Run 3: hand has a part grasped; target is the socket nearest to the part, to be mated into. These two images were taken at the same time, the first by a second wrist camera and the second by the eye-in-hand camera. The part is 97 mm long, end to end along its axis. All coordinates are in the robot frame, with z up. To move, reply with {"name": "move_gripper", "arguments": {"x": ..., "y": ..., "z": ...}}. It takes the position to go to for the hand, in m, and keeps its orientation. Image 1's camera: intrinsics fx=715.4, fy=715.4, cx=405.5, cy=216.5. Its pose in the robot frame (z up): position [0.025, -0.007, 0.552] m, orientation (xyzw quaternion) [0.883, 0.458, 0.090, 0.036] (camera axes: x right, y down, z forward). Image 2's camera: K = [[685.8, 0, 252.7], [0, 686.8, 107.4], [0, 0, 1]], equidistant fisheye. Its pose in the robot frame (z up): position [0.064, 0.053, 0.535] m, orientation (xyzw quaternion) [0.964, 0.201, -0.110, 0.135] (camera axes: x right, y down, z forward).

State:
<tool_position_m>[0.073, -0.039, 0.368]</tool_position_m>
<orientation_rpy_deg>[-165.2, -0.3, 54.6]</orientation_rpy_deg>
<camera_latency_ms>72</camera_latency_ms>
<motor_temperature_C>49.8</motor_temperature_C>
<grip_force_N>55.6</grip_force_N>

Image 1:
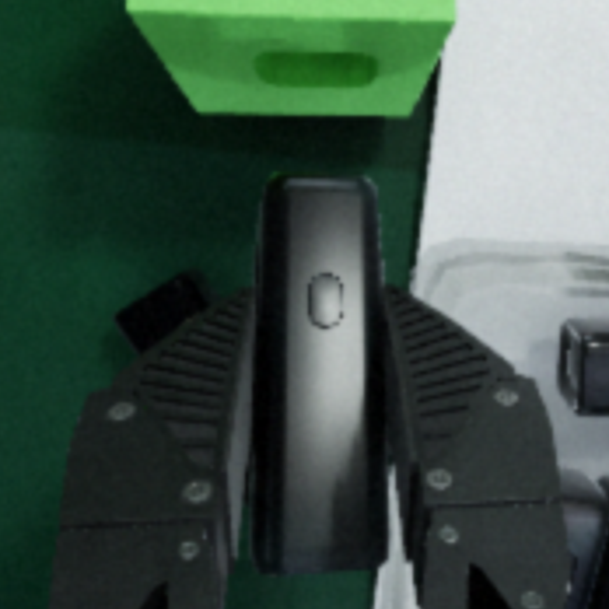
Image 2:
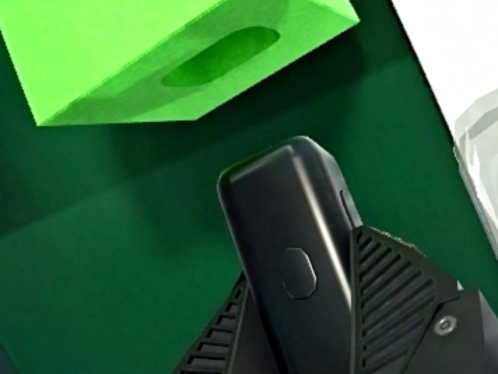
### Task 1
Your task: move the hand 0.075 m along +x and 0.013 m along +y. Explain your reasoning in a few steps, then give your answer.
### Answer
Now at [0.073, -0.039, 0.368]
Move by [0.075, 0.013, 0.000]
x: 0.073 + 0.075 = 0.148
y: -0.039 + 0.013 = -0.026
z: 0.368 + 0.000 = 0.368
Final answer: {"name": "move_gripper", "arguments": {"x": 0.148, "y": -0.026, "z": 0.368}}
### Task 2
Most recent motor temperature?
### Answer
49.8 C
